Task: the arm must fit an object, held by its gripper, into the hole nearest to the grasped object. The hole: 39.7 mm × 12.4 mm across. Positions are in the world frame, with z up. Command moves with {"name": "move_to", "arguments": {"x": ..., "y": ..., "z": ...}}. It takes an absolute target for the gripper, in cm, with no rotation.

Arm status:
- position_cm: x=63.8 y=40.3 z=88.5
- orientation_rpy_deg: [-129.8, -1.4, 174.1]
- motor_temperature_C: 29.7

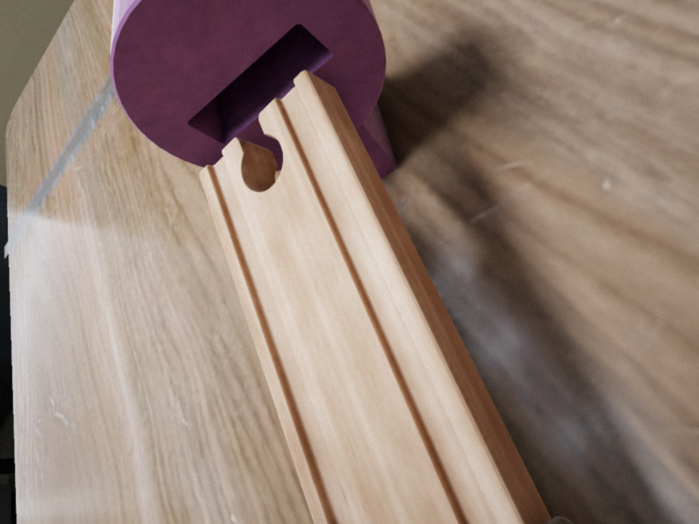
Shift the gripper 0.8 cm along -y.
{"name": "move_to", "arguments": {"x": 63.8, "y": 39.5, "z": 88.5}}
